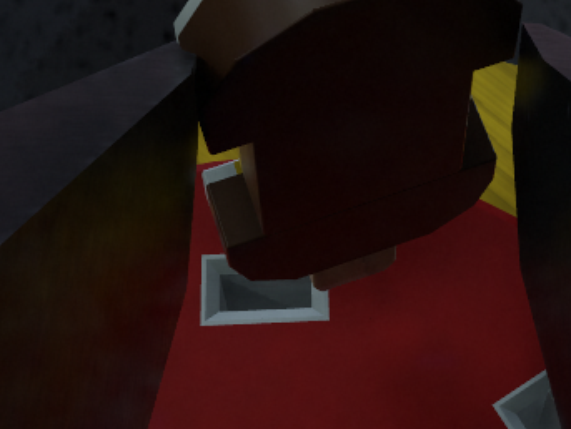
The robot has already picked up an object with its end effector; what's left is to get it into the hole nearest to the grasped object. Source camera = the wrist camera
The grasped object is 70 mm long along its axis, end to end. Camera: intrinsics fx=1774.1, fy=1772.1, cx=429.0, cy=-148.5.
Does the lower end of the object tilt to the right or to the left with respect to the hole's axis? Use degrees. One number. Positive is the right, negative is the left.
-1
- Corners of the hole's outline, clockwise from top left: x=211, y=263, x=318, y=259, x=319, y=311, x=210, y=315
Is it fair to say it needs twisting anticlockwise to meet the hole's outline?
No
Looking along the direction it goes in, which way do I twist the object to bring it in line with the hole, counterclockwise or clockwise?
Twist it 17° clockwise.
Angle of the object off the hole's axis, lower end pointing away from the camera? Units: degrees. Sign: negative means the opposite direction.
-1
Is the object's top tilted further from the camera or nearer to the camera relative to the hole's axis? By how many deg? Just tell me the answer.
1 degree further
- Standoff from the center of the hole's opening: 9 mm
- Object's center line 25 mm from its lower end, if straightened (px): x=348, y=188
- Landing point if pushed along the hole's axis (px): x=352, y=302
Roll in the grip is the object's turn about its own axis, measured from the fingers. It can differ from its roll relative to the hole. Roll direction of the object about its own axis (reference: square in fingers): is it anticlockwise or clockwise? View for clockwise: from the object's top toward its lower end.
Anticlockwise
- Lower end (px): x=351, y=275
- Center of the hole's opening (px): x=264, y=287
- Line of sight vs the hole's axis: 19 degrees
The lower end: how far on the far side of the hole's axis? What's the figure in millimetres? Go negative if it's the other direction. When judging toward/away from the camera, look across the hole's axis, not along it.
-3
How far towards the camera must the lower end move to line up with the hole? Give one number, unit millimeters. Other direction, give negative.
-3
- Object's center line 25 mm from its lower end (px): x=350, y=185
